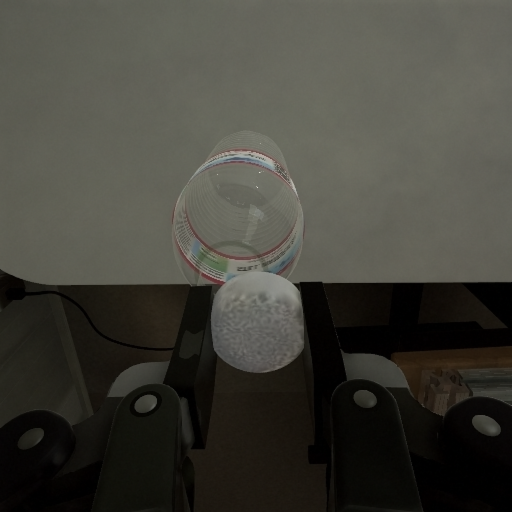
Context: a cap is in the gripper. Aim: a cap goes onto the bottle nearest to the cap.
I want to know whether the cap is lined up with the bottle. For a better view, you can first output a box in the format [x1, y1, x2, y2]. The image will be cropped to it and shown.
[200, 210, 390, 400]
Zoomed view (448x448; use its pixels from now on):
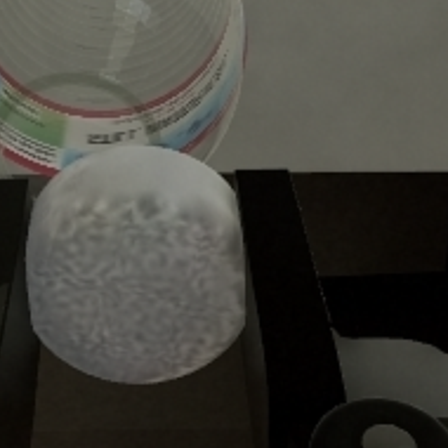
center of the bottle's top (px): [69, 188]
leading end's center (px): [138, 241]
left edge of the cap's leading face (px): [27, 232]
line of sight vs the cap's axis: 33.5°
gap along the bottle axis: 16.8 mm
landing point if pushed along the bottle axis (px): [138, 176]
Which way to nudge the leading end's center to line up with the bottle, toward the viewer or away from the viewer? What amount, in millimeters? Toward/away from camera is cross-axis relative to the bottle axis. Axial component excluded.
2.9 mm away
